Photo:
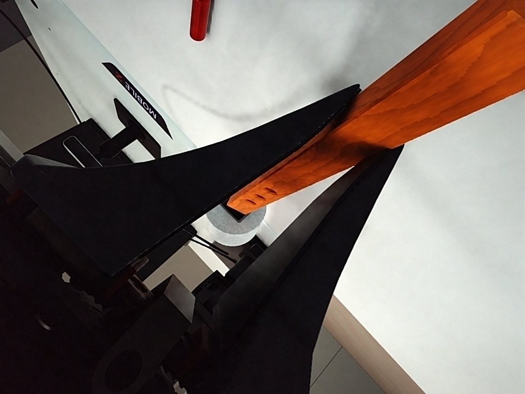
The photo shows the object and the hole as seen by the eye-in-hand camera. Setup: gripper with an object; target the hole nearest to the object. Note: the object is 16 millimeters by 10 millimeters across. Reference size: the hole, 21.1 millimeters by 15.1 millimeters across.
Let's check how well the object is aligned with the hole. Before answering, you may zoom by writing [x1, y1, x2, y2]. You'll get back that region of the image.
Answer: [180, 170, 280, 270]
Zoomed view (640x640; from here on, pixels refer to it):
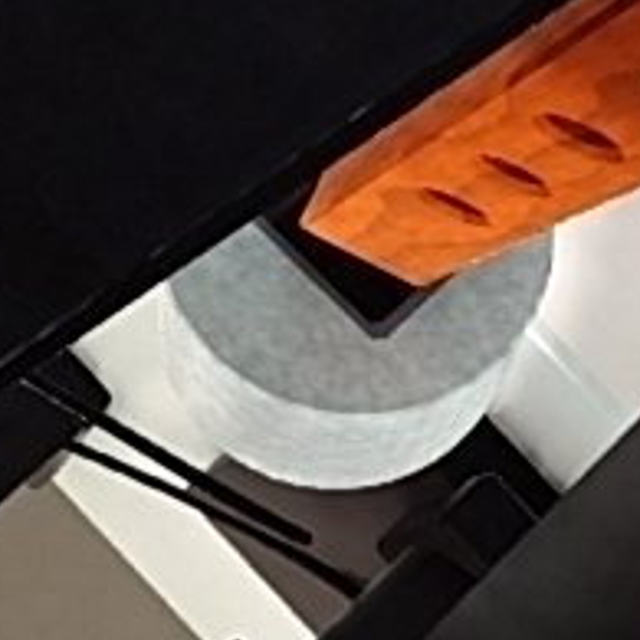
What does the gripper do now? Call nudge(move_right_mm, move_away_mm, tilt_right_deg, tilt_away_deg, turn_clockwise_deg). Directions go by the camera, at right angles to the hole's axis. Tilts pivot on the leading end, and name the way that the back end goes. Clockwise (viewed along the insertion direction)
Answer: nudge(-2.2, 2.0, -10, 9, 21)
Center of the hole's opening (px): (357, 222)
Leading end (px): (377, 219)
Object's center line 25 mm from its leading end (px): (431, 187)
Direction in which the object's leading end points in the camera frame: [-0.28, 0.15, 0.95]
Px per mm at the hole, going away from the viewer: 8.1
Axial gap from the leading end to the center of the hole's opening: 8.3 mm
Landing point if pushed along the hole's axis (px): (371, 242)
